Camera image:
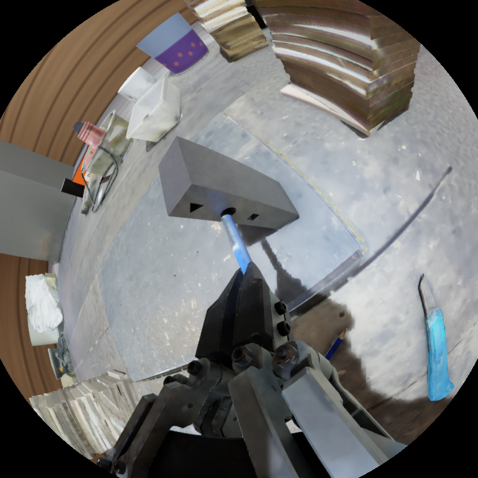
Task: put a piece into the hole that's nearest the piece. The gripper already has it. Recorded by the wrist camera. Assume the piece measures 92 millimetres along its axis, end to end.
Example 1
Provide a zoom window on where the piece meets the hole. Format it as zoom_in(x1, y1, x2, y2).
zoom_in(190, 190, 290, 290)
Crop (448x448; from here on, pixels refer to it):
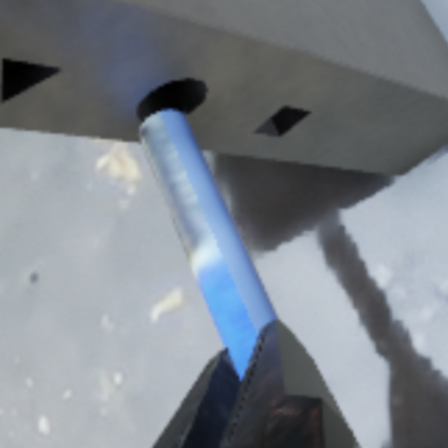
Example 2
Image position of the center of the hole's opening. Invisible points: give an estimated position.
(172, 102)
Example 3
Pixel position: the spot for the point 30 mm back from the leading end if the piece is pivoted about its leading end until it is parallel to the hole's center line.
(233, 294)
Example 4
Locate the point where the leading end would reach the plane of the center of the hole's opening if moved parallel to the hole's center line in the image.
(159, 120)
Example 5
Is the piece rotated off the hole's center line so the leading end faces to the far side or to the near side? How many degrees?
far side, 14°
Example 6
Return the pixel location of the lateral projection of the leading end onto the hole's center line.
(175, 110)
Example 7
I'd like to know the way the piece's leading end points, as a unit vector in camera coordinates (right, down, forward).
[-0.34, -0.75, 0.56]
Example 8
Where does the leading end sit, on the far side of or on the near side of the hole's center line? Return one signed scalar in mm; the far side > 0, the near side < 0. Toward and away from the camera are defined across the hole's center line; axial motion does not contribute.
+3.8
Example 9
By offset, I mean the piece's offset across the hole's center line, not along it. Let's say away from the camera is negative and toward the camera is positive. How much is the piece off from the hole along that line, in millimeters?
-3.8 mm
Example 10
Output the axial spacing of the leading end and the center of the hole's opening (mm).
1.7 mm
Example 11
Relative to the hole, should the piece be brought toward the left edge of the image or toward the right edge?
It should be brought toward the right edge.
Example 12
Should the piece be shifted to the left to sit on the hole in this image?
No
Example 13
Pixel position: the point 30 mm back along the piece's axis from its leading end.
(227, 276)
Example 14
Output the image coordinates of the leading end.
(163, 128)
